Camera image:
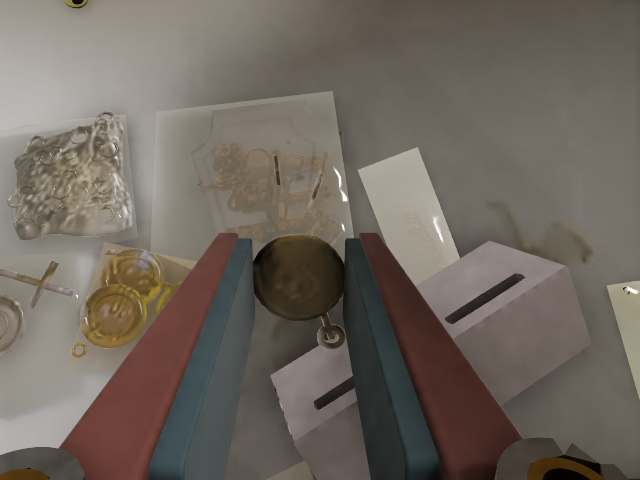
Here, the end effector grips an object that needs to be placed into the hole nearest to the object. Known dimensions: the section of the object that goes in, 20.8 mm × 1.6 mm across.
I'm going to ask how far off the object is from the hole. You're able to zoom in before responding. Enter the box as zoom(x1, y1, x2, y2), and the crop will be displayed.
zoom(200, 170, 510, 480)
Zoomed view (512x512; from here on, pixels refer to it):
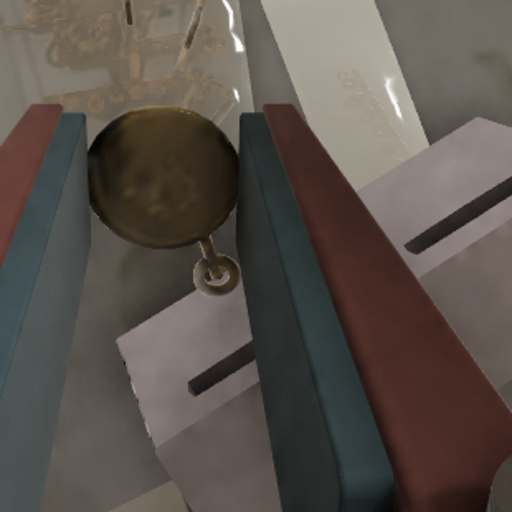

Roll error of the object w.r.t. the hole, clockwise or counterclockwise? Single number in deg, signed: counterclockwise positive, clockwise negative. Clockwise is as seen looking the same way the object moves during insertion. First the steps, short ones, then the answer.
Across its leading end, its midline runs from x=209, y=300 to x=243, y=286
Matched to the hole, that would run from x=210, y=303 to x=242, y=283
So it's rolled about 17° clockwise
=> -17

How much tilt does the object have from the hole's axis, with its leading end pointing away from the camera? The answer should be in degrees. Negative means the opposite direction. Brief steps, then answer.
If it were straight, the object would be seen about 58° from end-on
It's seen about 54° from end-on
Its back end leans 58 - 54 = 4° closer to the camera, so its leading end points farther from the camera
=> 4

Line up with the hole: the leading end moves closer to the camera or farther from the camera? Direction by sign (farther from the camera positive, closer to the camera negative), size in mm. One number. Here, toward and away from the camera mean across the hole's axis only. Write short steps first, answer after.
Leading end at x=226, y=293, hole at x=257, y=346
Gap along the axis ≈ 8.5 mm
Pushed straight in, it lands at x=250, y=337
Its miss has a component of 12.0 px farther from the camera
Scale that way ≈ 4.18 px/mm
Offset = 12.0 / 4.18 = 2.9 mm
=> -2.9

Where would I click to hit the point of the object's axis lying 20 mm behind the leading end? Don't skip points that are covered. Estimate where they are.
x=165, y=184

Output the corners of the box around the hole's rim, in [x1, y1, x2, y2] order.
[188, 300, 327, 396]

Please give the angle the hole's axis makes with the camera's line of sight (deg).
54

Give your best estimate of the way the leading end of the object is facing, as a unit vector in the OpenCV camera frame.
[0.42, 0.82, 0.38]

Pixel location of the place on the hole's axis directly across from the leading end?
x=233, y=302

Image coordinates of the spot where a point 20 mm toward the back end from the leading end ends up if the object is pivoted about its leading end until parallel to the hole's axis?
x=164, y=180
